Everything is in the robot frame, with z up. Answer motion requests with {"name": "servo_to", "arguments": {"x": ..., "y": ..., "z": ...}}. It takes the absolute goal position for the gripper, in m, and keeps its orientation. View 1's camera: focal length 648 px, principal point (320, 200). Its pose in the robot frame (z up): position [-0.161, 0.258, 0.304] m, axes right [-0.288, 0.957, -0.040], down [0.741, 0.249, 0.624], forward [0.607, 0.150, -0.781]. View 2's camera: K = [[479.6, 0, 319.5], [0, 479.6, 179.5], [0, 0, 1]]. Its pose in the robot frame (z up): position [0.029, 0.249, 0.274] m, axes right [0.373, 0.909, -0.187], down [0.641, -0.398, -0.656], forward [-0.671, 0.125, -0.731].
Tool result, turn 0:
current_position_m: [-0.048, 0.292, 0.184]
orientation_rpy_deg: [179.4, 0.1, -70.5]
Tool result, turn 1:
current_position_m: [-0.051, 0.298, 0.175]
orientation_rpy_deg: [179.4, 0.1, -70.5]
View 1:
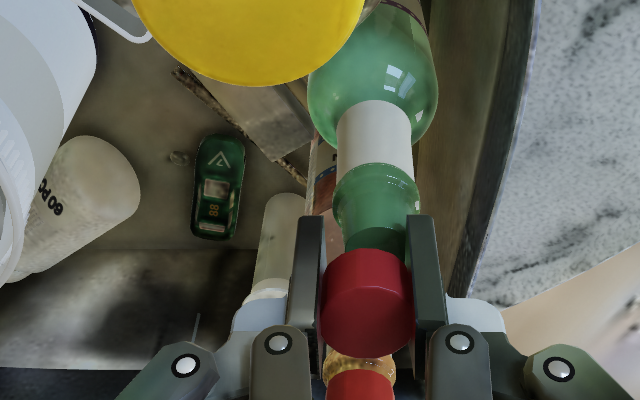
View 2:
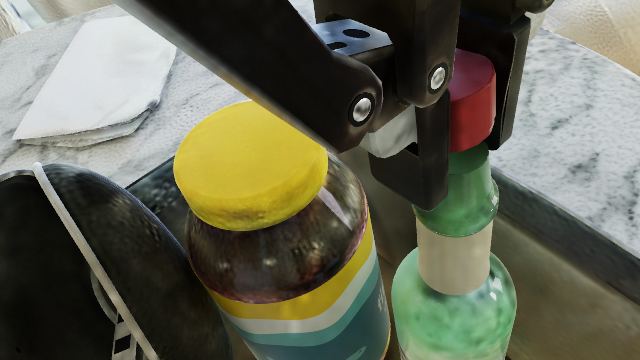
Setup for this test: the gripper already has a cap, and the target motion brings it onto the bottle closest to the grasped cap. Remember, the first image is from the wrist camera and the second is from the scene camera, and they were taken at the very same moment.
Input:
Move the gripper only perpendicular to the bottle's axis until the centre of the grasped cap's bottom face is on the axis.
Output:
{"name": "servo_to", "arguments": {"x": -0.052, "y": 0.301, "z": 0.175}}

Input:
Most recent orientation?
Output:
[179.4, 0.1, -70.5]

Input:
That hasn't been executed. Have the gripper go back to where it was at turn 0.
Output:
{"name": "servo_to", "arguments": {"x": -0.048, "y": 0.292, "z": 0.184}}

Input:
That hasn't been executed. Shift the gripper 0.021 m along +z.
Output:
{"name": "servo_to", "arguments": {"x": -0.051, "y": 0.298, "z": 0.196}}
